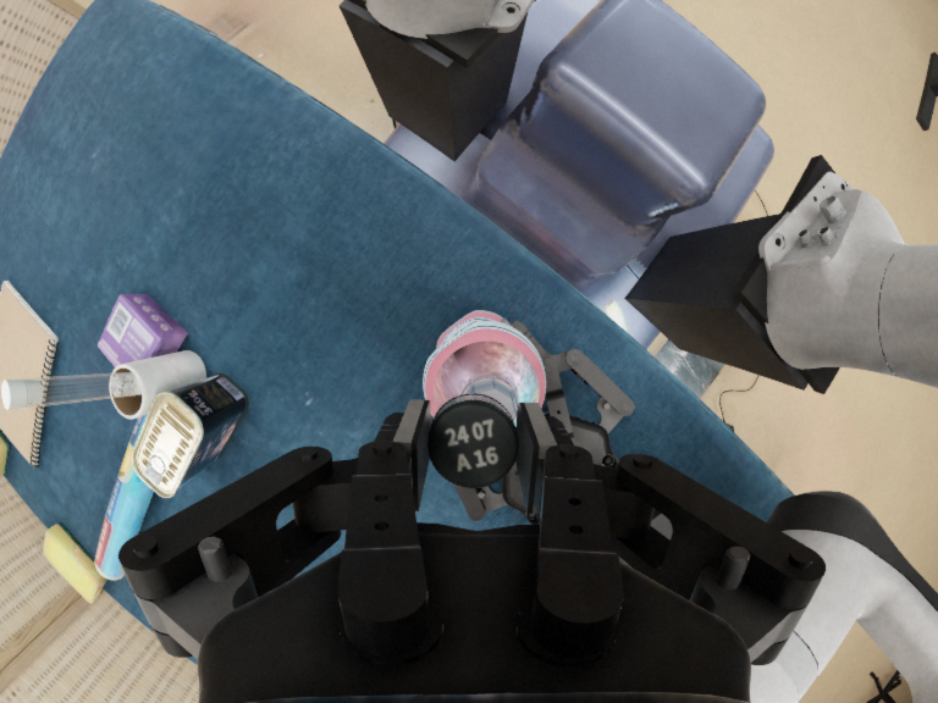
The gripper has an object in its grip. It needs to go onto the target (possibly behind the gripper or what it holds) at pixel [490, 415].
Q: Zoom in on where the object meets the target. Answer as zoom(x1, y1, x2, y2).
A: zoom(370, 340, 540, 510)
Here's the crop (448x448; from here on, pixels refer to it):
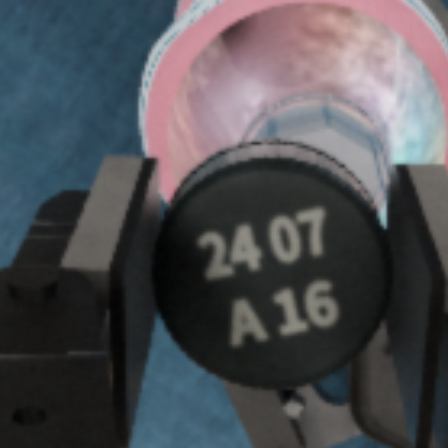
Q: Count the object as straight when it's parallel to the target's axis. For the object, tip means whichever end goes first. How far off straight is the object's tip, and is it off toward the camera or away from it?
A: 7°, away from the camera
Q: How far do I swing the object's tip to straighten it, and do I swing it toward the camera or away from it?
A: 7°, toward the camera
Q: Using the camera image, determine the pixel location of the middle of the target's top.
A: [318, 198]
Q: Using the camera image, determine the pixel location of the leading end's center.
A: [271, 248]
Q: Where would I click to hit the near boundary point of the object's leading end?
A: [256, 138]
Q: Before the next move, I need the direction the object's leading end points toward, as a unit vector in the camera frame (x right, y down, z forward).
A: [0.00, -0.02, 1.00]
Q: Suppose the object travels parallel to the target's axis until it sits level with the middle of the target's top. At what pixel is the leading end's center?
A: [268, 199]
